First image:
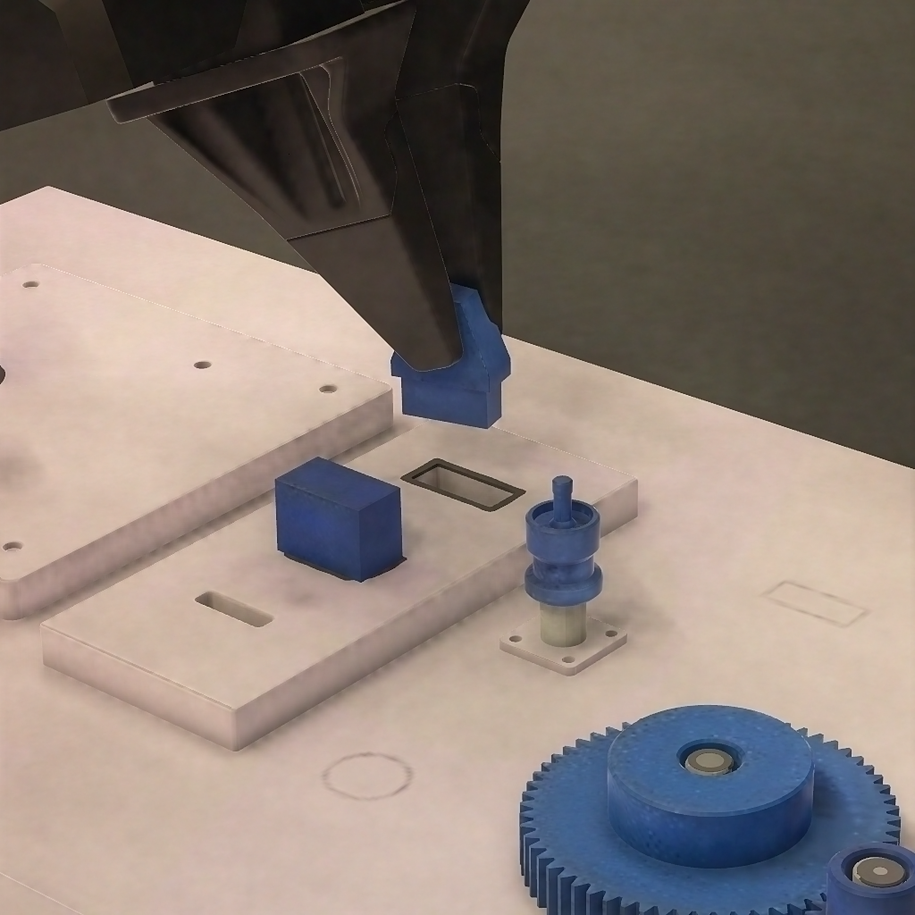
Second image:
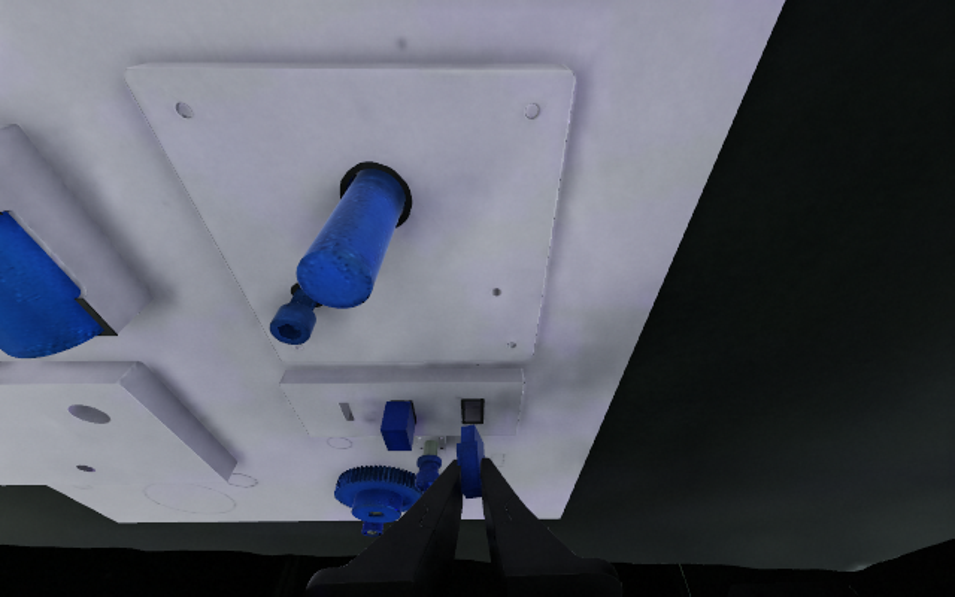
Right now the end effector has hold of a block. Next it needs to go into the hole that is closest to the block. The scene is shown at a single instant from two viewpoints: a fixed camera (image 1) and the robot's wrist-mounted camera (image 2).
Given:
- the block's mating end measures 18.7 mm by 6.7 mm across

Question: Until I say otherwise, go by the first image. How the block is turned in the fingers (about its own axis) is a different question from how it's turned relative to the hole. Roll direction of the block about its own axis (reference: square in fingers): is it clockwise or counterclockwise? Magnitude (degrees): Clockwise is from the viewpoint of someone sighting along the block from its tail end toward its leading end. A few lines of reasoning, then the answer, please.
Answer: Across its leading end, its midline runs from (409, 407) to (494, 423)
Square in the fingers, that would run from (414, 404) to (490, 426)
So it's rolled about 11° counterclockwise
Answer: counterclockwise, 11°

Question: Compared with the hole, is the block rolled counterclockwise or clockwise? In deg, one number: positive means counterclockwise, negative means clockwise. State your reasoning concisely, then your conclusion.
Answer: Across its leading end, its midline runs from (409, 407) to (494, 423)
Matched to the hole, that would run from (416, 403) to (488, 427)
So it's rolled about 15° counterclockwise
Answer: 15

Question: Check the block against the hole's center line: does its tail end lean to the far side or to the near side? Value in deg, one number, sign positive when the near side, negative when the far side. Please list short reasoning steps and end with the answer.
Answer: Leading end at (451, 415)
10 mm back along its center line: (450, 368)
If it were straight, that would be at (451, 369)
The difference has a component of 0.2 px to the far side
At about 2.15 px/mm, that's 0.2 / 2.15 = 0.1 mm
Its tail end leans asin(0.1 / 10) = 1° that way, so its leading end points to the near side
Answer: -1

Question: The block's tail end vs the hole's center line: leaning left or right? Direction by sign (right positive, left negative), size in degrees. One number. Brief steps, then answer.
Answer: Leading end at (451, 415)
10 mm back along its center line: (450, 368)
If it were straight, that would be at (451, 369)
The difference has a component of 0.4 px left
At about 5.14 px/mm, that's 0.4 / 5.14 = 0.1 mm
Its tail end leans asin(0.1 / 10) = 1° that way, so its leading end points right
Answer: -1

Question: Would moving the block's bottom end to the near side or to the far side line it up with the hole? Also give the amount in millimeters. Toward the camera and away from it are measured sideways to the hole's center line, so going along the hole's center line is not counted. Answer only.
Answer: near side, 2.0 mm

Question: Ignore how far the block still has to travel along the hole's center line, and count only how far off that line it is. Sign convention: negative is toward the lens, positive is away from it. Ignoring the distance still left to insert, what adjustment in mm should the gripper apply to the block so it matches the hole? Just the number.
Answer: -2.0

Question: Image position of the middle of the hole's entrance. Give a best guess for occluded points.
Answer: (463, 484)

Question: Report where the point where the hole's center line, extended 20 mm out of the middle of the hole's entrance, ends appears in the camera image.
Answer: (462, 393)

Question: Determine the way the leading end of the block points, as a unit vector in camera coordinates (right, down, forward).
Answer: [0.02, 0.90, 0.43]

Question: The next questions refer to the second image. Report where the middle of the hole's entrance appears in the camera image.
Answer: (472, 412)

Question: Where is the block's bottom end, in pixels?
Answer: (473, 435)

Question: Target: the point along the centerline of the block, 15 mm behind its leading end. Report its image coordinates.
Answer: (473, 466)

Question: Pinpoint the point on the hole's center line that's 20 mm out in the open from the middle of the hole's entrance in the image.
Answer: (472, 449)

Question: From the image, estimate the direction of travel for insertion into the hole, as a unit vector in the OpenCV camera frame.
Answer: [-0.01, -0.65, 0.76]

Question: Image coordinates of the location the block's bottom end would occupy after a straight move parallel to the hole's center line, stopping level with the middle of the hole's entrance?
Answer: (473, 409)

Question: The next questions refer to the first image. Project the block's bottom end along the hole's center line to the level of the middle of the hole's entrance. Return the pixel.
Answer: (453, 480)
